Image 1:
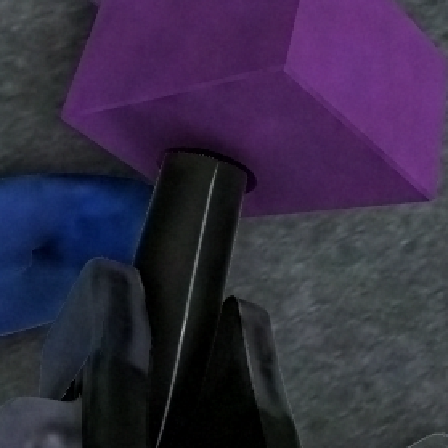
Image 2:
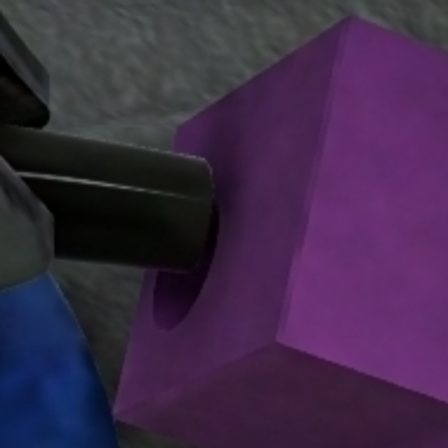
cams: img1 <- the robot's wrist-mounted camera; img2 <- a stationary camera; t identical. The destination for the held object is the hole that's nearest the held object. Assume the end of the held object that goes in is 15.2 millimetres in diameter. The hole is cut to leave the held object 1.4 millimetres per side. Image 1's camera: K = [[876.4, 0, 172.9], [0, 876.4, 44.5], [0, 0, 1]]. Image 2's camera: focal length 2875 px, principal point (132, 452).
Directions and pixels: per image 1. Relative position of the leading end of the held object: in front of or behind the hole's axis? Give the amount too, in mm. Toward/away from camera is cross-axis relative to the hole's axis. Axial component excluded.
In front, 6 mm
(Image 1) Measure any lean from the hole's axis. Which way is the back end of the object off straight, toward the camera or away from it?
Away from the camera, by 12.6°.
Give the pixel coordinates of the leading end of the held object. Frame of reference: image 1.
(206, 164)
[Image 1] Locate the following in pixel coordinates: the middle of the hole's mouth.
(206, 172)
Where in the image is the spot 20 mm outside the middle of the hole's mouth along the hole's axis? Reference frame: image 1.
(177, 282)
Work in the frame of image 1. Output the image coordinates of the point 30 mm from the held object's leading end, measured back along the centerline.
(159, 349)
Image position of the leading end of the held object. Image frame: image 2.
(197, 216)
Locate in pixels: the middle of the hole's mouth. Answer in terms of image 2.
(185, 263)
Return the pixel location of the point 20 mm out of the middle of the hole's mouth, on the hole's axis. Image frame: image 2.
(40, 211)
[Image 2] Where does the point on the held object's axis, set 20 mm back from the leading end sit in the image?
(39, 193)
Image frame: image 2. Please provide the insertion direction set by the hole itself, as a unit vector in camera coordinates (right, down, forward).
[0.89, 0.30, 0.34]
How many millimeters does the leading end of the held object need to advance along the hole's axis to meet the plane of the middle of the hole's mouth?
2 mm
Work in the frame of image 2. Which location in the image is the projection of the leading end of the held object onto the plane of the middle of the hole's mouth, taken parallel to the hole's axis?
(208, 220)
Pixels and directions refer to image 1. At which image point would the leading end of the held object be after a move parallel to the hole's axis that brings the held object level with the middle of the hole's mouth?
(208, 156)
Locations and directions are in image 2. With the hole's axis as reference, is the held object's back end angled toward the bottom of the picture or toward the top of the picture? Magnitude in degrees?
Down, 11.5°
